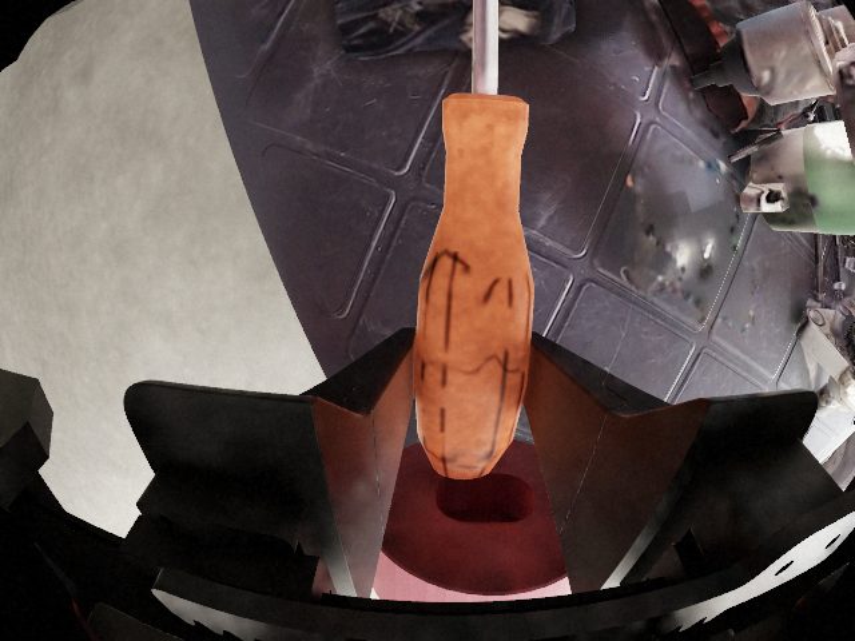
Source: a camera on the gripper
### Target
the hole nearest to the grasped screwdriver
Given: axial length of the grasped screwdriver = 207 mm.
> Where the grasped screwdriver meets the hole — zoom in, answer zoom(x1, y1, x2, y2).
zoom(210, 60, 710, 560)
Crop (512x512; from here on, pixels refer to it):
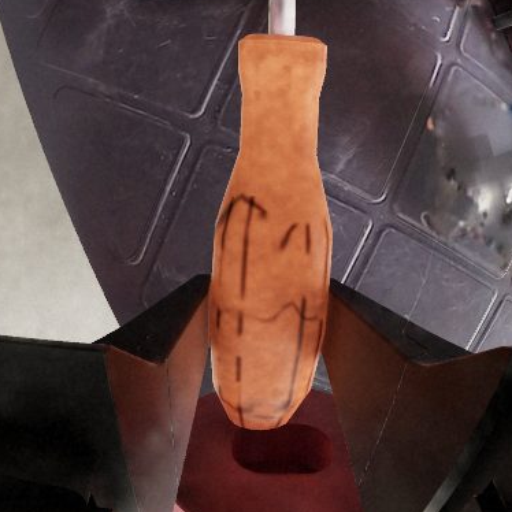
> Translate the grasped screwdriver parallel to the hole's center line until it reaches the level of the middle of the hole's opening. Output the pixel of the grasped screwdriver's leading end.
(257, 428)
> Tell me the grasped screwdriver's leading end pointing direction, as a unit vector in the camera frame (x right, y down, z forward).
[-0.01, 0.91, 0.42]
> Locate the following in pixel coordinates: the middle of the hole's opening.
(282, 446)
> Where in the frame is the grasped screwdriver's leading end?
(258, 418)
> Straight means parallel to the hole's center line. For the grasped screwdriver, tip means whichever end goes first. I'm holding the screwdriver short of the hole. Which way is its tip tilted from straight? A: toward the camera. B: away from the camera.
B
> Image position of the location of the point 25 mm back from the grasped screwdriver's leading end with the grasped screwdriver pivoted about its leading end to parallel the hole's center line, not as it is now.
(264, 351)
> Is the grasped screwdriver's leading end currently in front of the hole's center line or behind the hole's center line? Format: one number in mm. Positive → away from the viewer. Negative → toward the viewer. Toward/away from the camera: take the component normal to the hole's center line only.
8.2
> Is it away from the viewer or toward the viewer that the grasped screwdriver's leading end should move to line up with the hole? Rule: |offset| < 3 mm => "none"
toward
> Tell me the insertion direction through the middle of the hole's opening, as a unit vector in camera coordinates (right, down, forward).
[-0.04, 0.97, 0.26]
